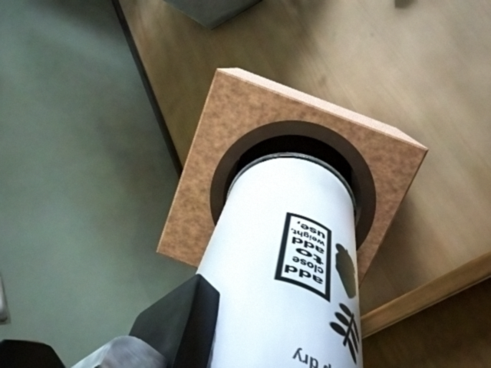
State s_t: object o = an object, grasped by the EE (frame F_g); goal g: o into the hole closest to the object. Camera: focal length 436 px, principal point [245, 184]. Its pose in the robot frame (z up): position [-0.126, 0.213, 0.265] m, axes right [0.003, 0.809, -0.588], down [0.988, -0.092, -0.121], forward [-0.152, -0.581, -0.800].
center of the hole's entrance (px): [291, 203]
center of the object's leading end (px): [289, 210]
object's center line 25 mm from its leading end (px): [283, 248]
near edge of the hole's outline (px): [296, 134]
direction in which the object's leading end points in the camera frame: [0.18, -0.48, 0.86]
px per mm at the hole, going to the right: 2.4
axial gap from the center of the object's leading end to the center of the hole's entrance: 7.1 mm
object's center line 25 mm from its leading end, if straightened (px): [287, 233]
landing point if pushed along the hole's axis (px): [290, 205]
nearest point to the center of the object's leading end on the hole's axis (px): [290, 208]
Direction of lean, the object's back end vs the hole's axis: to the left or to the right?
left
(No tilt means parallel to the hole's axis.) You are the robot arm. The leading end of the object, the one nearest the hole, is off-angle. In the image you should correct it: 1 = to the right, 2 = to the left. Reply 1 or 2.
2
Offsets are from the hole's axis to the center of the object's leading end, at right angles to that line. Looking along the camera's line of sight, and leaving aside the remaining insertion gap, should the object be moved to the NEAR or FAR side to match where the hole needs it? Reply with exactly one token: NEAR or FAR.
NEAR
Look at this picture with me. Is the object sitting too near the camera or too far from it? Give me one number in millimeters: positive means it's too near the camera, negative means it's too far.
-0.9 mm
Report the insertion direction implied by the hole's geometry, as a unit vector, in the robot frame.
[-0.40, -0.43, -0.81]
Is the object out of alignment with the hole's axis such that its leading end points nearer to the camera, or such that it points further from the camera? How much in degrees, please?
nearer, 14°
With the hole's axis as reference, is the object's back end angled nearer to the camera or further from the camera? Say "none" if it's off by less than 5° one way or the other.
further
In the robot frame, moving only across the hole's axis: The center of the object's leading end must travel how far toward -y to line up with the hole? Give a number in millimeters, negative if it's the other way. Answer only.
-0.5
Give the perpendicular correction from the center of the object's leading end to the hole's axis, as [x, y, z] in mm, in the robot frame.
[-0.8, 0.5, 0.1]
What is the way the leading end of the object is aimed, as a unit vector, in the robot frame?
[-0.60, -0.31, -0.73]
